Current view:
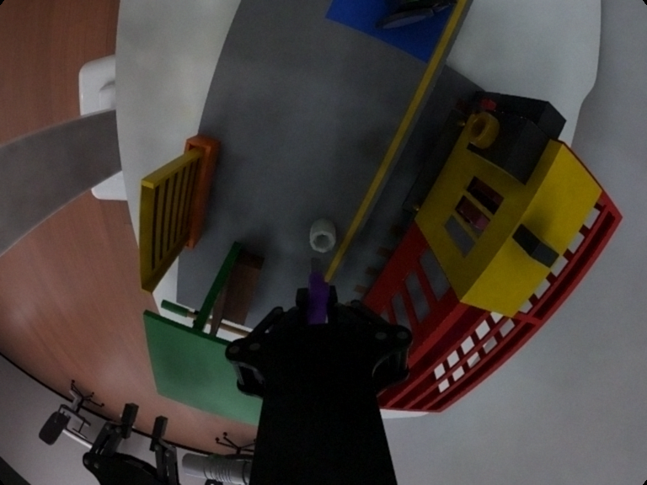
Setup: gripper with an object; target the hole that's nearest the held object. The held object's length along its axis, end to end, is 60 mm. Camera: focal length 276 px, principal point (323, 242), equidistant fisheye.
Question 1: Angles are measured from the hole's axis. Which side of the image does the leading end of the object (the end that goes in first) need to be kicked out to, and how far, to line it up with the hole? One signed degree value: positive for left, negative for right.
-3.3°

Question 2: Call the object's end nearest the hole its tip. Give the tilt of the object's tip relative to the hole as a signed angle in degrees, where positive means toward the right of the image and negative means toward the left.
-3.3°

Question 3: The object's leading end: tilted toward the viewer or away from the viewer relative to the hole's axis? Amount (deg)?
Away, 1.2°

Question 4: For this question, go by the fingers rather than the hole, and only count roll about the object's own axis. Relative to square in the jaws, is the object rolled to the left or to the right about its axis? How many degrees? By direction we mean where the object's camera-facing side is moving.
Unclear from this view: probably between 3.0° right and 34.0° right. A closer look or another angle would help.
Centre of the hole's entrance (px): (322, 241)
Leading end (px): (315, 260)
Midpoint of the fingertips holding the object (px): (317, 298)
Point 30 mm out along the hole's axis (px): (322, 261)
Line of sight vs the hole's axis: 31.2°
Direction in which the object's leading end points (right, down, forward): [-0.05, -0.50, 0.86]
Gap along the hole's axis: 28.1 mm
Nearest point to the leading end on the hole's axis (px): (322, 259)
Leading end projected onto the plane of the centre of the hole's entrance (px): (316, 242)
